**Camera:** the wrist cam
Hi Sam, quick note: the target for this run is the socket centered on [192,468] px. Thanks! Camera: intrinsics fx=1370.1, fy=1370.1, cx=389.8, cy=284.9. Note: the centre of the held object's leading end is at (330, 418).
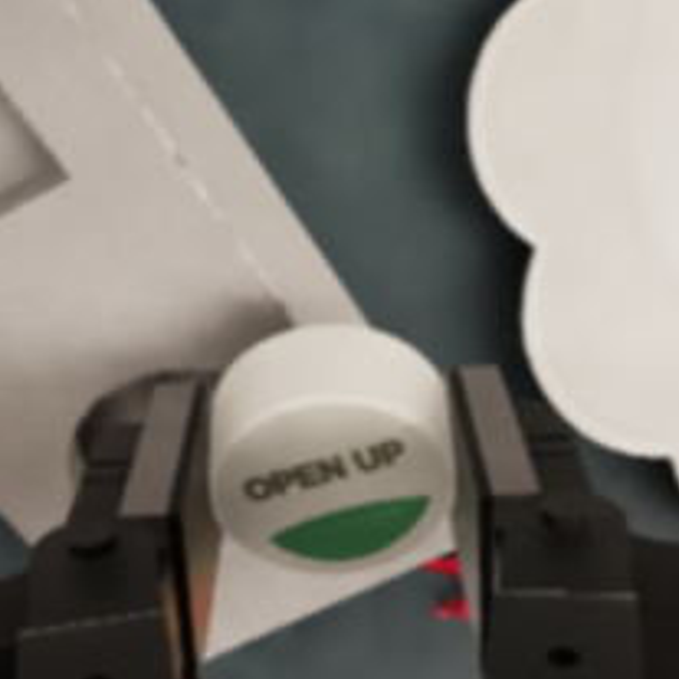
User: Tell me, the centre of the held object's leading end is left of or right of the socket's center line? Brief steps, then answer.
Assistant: Leading end at (330, 418), socket at (192, 468)
Gap along the axis ≈ 18.0 mm
Pushed straight in, it lands at (327, 340)
Its miss has a component of 131.0 px right
Scale that way ≈ 6.85 px/mm
Offset = 131.0 / 6.85 = 19.1 mm
So: right
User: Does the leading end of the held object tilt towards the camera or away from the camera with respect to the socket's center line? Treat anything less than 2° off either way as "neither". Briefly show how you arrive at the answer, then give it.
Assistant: If it were straight, the held object would be seen about 38° from end-on
It's seen about 42° from end-on
Its back end leans 42 - 38 = 4° away from the camera, so its leading end points towards the camera
So: towards
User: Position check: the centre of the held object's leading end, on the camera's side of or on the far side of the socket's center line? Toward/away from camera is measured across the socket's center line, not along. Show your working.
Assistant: Leading end at (330, 418), socket at (192, 468)
Gap along the axis ≈ 18.0 mm
Pushed straight in, it lands at (327, 340)
Its miss has a component of 130.4 px towards the camera
Scale that way ≈ 5.46 px/mm
Offset = 130.4 / 5.46 = 23.9 mm
So: camera's side
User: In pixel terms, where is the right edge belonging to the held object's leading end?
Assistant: (449, 420)
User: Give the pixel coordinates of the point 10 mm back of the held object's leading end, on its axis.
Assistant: (332, 471)
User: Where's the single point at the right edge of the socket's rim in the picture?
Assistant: (315, 470)
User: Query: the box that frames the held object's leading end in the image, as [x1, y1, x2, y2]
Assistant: [210, 323, 449, 503]
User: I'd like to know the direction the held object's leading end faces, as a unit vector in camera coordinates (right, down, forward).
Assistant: [-0.06, -0.59, 0.81]
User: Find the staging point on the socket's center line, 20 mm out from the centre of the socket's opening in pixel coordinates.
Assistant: (184, 562)
